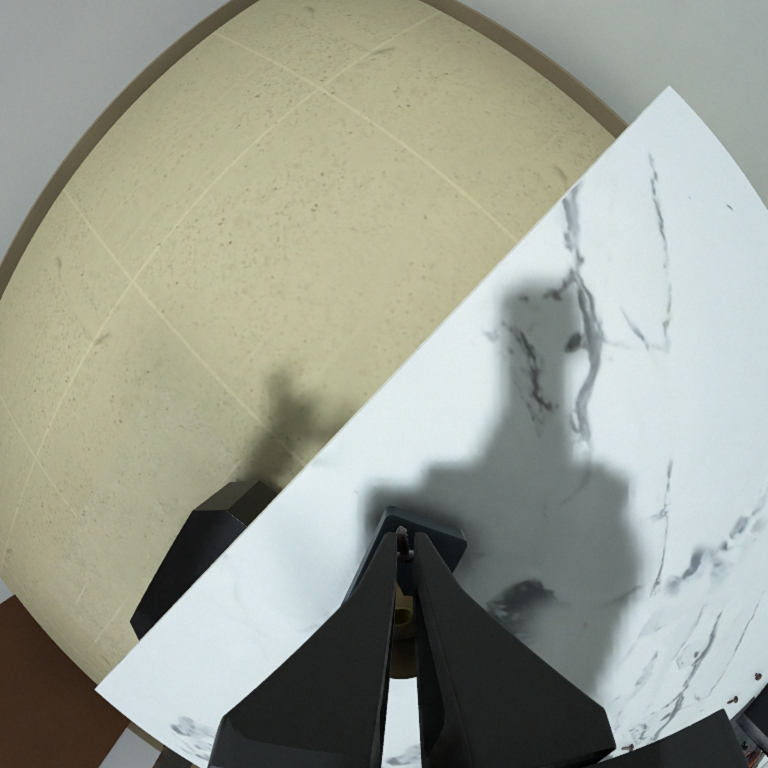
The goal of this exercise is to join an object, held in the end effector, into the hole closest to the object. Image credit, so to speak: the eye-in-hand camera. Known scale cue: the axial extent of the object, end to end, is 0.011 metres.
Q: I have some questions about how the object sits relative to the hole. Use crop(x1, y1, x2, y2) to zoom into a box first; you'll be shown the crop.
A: crop(320, 490, 490, 660)
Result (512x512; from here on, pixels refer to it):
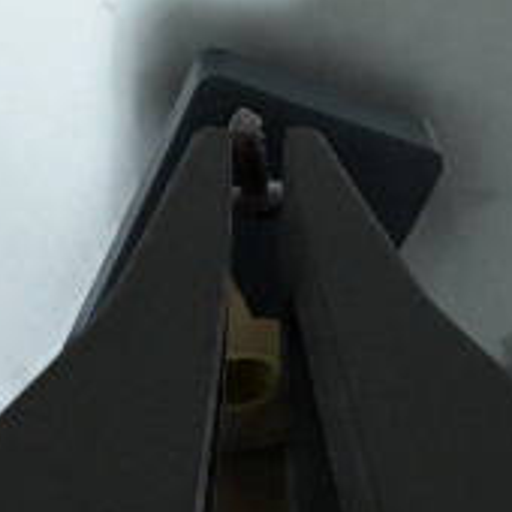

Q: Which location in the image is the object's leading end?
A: (258, 214)

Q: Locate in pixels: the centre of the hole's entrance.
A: (236, 380)

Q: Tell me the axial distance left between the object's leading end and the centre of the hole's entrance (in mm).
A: 17.3 mm

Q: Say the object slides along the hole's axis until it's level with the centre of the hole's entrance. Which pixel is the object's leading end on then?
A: (276, 351)

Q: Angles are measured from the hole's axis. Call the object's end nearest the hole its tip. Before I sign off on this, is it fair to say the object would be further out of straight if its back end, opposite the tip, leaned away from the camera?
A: Yes

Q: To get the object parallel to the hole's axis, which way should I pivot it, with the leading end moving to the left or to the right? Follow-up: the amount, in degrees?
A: left, 1°

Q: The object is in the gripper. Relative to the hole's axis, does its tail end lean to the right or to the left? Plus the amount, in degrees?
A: left, 1°

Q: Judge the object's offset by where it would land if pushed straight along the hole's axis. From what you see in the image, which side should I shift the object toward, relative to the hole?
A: The left

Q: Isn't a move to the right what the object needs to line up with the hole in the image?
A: No

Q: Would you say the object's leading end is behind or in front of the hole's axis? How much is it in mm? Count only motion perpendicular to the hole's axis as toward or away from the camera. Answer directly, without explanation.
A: behind, 4.1 mm

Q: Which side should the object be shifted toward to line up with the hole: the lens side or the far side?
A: the lens side
